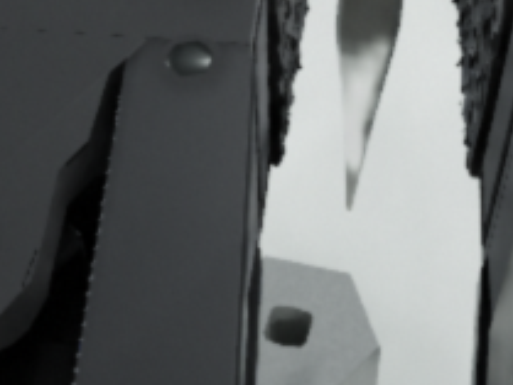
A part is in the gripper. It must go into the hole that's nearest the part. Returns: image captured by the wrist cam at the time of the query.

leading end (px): [352, 196]
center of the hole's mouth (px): [288, 326]
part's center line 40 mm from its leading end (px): [369, 5]
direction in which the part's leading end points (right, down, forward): [-0.06, 0.85, 0.53]
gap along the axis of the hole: 32 mm
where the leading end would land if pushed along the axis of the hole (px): [343, 318]
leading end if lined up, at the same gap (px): [292, 203]
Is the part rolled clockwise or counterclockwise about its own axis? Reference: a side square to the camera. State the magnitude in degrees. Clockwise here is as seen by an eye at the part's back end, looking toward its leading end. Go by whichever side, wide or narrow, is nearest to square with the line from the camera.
clockwise, 7°
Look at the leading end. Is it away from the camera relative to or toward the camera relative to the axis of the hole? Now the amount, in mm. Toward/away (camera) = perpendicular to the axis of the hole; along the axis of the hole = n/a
away, 2 mm
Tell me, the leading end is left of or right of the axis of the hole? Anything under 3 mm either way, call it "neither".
right
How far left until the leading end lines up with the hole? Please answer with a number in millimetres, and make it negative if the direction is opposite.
10
